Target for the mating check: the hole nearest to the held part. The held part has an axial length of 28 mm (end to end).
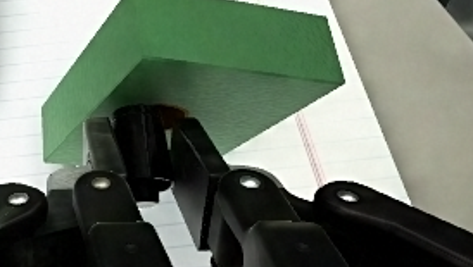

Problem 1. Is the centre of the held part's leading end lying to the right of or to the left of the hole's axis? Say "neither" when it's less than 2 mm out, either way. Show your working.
Leading end at (135, 113), hole at (150, 120)
Gap along the axis ≈ 2.1 mm
Pushed straight in, it lands at (135, 107)
Its miss has a component of 13.3 px to the left
Scale that way ≈ 3.27 px/mm
Offset = 13.3 / 3.27 = 4.1 mm
Final answer: left
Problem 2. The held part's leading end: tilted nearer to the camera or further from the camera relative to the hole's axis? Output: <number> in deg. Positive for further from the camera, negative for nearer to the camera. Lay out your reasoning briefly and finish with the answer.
If it were straight, the held part would be seen about 66° from end-on
It's seen about 67° from end-on
Its back end leans 67 - 66 = 1° further from the camera, so its leading end points nearer to the camera
Final answer: -1
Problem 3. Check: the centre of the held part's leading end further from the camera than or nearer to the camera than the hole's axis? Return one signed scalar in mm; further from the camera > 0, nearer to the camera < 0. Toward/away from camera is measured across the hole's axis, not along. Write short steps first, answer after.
Leading end at (135, 113), hole at (150, 120)
Gap along the axis ≈ 2.1 mm
Pushed straight in, it lands at (135, 107)
Its miss has a component of 14.4 px nearer to the camera
Scale that way ≈ 1.29 px/mm
Offset = 14.4 / 1.29 = 11.2 mm
Final answer: -11.2
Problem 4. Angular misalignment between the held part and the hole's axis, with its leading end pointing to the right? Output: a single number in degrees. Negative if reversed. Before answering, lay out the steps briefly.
Leading end at (135, 113)
20 mm back along its center line: (141, 177)
If it were straight, that would be at (143, 176)
The difference has a component of 1.6 px to the left
At about 3.53 px/mm, that's 1.6 / 3.53 = 0.5 mm
Its back end leans asin(0.5 / 20) = 1° that way, so its leading end points to the right
Final answer: 1
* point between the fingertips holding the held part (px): (137, 145)
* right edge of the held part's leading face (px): (161, 111)
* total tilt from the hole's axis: 1 degree
